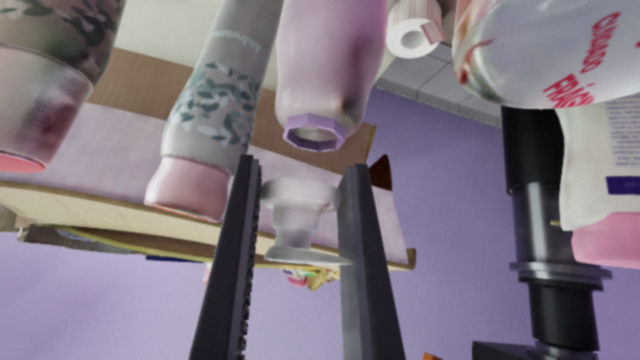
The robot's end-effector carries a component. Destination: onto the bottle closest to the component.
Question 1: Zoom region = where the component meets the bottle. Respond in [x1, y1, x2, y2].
[180, 80, 410, 310]
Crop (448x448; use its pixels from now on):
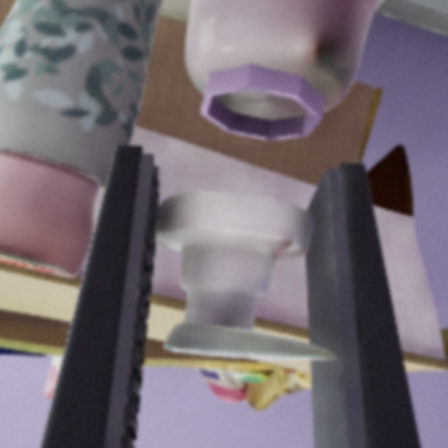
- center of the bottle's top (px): (260, 116)
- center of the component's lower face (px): (237, 211)
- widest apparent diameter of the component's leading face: 155 px
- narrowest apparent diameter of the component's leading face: 40 px
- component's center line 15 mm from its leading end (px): (230, 285)
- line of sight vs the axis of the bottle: 65°
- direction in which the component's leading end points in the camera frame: [0.08, -0.95, 0.29]
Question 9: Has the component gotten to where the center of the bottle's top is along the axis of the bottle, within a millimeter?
no
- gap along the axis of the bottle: 21 mm
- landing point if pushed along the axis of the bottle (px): (252, 116)
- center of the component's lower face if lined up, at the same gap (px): (245, 211)
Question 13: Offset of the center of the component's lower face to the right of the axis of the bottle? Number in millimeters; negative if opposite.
-2
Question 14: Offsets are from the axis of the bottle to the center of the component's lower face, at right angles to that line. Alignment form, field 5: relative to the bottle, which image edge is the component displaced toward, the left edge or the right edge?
Left edge
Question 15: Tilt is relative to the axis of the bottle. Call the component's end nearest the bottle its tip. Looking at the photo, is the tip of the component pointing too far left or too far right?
It's pointing too far left.
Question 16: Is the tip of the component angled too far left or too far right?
Too far left
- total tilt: 3°
